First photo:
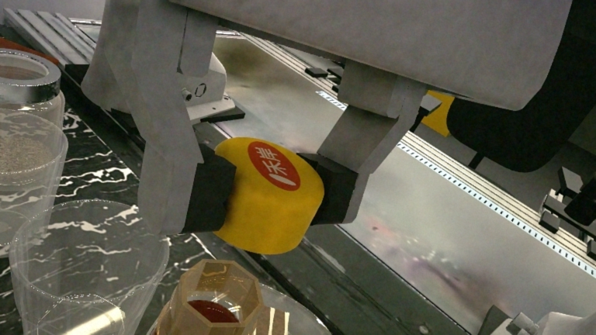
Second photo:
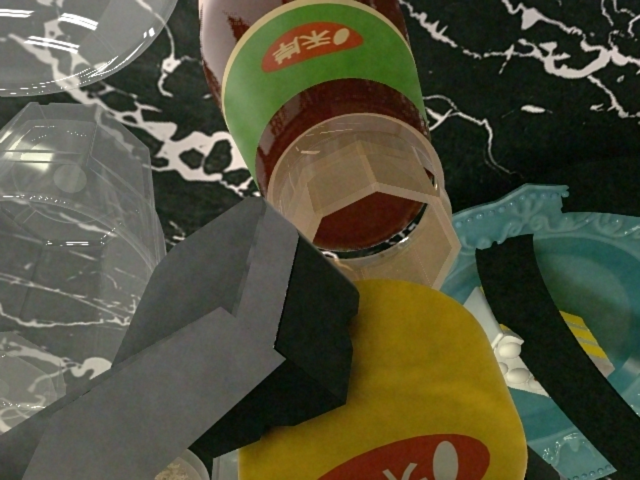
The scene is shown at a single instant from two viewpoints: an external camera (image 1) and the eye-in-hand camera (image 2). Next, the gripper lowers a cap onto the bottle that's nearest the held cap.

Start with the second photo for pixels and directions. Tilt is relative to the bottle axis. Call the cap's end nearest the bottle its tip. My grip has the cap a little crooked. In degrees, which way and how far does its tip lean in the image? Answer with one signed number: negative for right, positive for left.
-3.6°
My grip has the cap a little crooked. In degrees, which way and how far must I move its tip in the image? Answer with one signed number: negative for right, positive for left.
3.6°
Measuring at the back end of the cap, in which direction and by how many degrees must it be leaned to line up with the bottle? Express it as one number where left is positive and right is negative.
-3.6°
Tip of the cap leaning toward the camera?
No
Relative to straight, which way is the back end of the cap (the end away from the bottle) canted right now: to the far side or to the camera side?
Camera side
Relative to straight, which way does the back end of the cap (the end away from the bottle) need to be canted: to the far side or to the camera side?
Far side
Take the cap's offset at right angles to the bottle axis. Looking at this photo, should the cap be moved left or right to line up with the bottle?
It should be moved right.
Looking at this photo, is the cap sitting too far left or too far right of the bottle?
It's sitting too far left.
